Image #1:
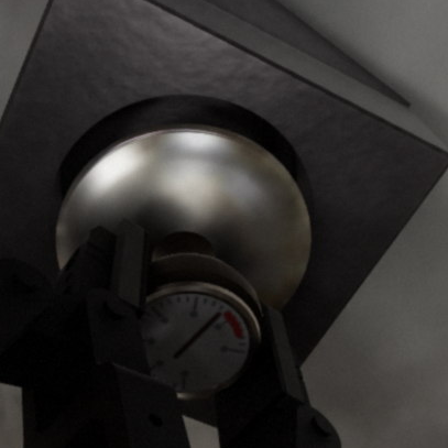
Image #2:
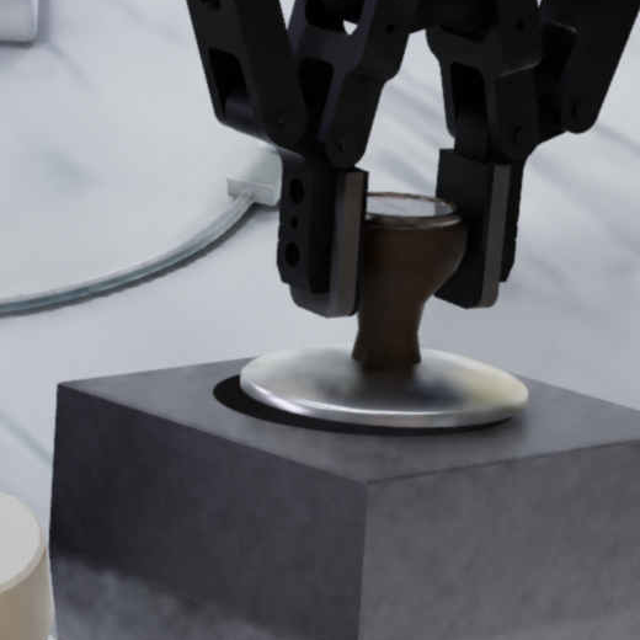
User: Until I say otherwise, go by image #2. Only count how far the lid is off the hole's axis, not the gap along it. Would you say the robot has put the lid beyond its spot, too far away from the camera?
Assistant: No

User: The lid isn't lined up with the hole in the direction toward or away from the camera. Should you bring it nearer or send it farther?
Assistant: Farther

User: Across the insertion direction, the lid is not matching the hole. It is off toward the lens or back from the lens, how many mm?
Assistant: Toward the lens, 1.2 mm.

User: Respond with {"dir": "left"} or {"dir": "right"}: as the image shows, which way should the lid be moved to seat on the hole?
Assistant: {"dir": "left"}

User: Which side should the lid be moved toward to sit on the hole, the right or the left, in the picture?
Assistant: left

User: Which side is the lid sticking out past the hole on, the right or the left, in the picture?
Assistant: right
